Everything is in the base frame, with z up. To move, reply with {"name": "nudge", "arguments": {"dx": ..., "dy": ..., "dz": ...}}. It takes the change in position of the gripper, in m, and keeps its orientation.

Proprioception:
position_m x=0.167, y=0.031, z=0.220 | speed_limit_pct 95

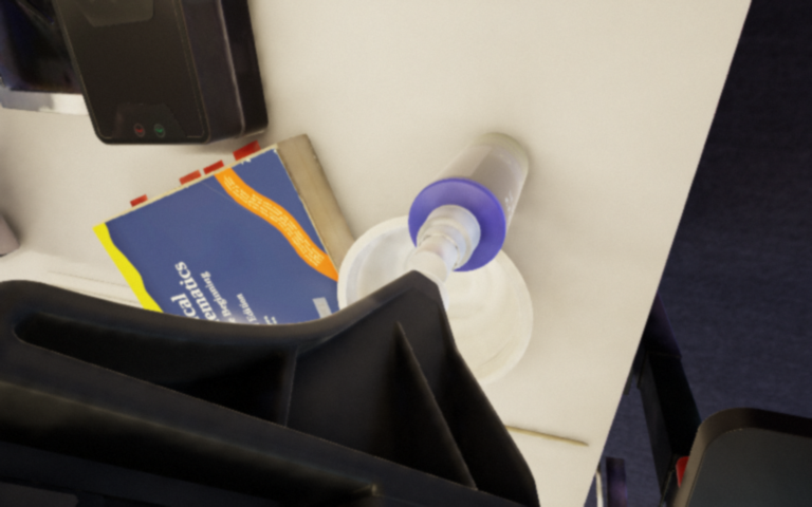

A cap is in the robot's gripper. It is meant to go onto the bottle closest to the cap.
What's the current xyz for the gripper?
x=0.167, y=0.031, z=0.220
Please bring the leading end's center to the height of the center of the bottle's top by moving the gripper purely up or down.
{"name": "nudge", "arguments": {"dx": 0.000, "dy": 0.000, "dz": -0.022}}
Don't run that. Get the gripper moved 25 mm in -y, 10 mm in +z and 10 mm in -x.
{"name": "nudge", "arguments": {"dx": -0.010, "dy": -0.025, "dz": 0.010}}
